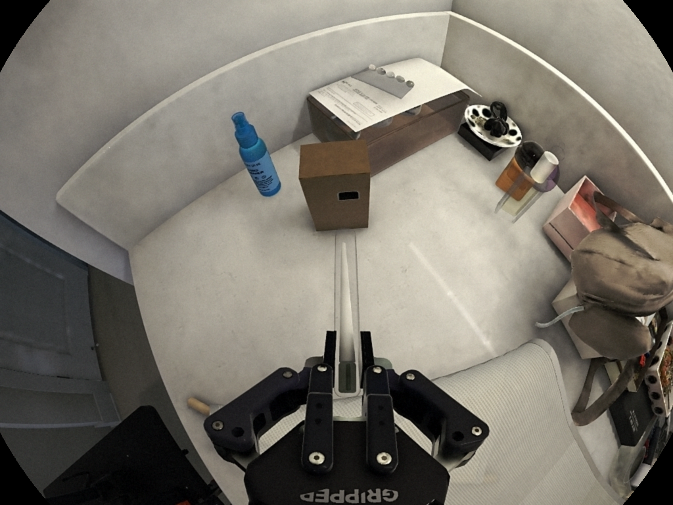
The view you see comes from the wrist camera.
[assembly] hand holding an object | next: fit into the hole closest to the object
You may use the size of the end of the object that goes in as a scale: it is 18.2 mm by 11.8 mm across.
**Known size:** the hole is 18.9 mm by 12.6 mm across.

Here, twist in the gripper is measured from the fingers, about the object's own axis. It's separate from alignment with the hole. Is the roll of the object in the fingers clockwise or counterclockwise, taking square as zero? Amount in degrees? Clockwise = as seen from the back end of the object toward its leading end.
clockwise, 4 deg
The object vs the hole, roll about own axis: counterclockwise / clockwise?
clockwise
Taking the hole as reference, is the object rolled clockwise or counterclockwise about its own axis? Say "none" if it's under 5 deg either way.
clockwise
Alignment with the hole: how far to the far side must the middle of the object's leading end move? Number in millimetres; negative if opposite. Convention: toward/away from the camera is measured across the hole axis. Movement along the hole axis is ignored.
-8
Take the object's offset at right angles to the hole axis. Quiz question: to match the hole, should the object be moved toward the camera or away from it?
Toward it
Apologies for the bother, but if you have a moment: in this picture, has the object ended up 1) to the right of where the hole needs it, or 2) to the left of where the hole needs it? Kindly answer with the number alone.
2
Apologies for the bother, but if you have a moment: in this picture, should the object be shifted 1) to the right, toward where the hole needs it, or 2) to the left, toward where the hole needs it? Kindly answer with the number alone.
1
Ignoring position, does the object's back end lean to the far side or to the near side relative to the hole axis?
near side
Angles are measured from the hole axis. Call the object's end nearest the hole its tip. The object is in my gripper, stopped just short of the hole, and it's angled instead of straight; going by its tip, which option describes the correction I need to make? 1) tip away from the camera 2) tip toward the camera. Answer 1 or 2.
2
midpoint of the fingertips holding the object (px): [347, 342]
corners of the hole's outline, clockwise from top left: [337, 192], [358, 191], [358, 198], [338, 200]
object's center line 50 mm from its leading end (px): [346, 280]
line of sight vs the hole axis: 55 deg
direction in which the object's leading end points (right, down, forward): [0.00, -0.84, 0.55]
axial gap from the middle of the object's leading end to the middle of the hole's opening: 32 mm
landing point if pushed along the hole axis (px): [343, 200]
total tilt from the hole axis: 11 deg
